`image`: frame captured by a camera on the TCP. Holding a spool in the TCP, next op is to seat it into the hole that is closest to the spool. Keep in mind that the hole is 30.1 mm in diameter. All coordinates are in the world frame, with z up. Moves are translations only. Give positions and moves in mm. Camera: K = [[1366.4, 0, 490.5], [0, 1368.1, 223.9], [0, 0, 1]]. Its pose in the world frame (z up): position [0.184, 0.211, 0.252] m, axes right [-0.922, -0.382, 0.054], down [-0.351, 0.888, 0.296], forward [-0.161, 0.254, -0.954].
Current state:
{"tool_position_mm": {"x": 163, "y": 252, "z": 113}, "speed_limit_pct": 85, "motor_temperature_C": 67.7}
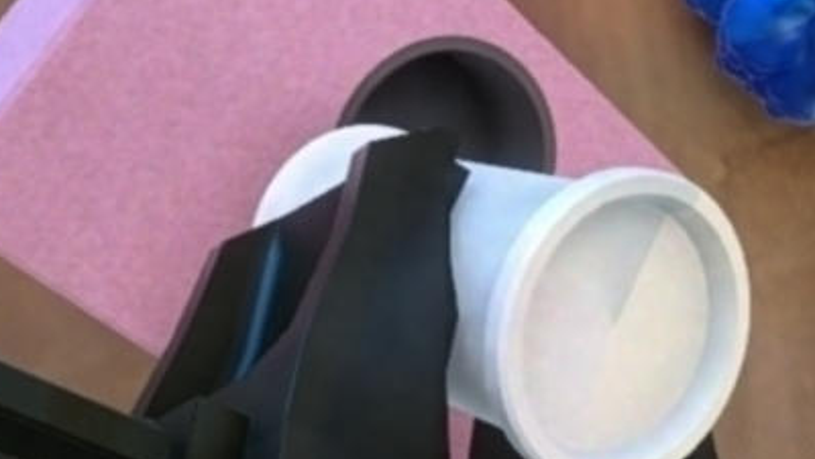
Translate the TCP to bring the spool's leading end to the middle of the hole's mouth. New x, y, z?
{"x": 155, "y": 244, "z": 93}

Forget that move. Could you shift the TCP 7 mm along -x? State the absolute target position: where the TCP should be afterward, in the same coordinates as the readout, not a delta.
{"x": 156, "y": 252, "z": 113}
